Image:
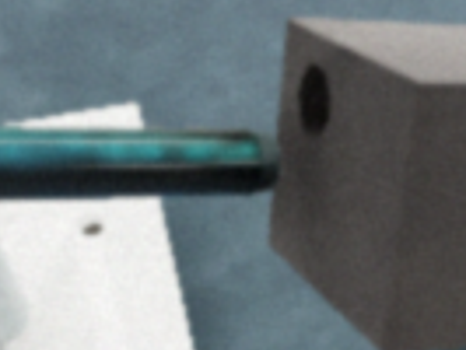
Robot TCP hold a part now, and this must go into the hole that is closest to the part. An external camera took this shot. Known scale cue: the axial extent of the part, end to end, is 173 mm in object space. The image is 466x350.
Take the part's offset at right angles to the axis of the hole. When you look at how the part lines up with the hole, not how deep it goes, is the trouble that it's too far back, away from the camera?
Yes
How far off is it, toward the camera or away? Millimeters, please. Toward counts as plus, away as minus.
-4 mm
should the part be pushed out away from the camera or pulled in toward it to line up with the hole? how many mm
pulled in toward the camera, 4 mm
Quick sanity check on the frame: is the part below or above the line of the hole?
Below
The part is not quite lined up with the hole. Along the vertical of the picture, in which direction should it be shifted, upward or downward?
Upward
